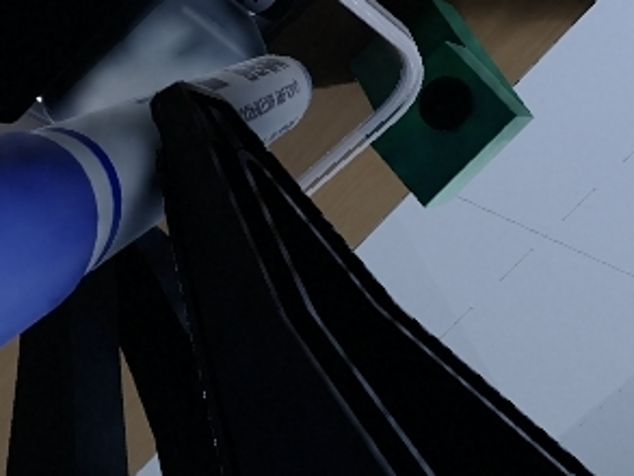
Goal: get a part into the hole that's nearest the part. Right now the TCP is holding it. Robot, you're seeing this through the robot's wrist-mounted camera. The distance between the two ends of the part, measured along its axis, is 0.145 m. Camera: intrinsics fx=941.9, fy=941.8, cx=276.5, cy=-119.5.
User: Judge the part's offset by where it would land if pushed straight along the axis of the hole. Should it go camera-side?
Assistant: Yes.
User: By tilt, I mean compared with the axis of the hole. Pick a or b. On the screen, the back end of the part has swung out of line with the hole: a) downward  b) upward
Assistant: a
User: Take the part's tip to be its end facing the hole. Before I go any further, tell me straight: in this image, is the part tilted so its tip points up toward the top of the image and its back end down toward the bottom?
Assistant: Yes
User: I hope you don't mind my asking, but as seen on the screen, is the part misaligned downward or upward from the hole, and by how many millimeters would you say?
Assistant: Downward, 1.7 mm
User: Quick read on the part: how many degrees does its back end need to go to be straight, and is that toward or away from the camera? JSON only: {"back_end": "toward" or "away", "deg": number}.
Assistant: {"back_end": "away", "deg": 11}
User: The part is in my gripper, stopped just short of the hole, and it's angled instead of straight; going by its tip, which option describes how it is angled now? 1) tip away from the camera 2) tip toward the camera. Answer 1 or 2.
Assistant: 1
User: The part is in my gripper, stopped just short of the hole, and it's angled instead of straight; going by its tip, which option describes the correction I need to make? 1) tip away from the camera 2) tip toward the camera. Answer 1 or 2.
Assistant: 2
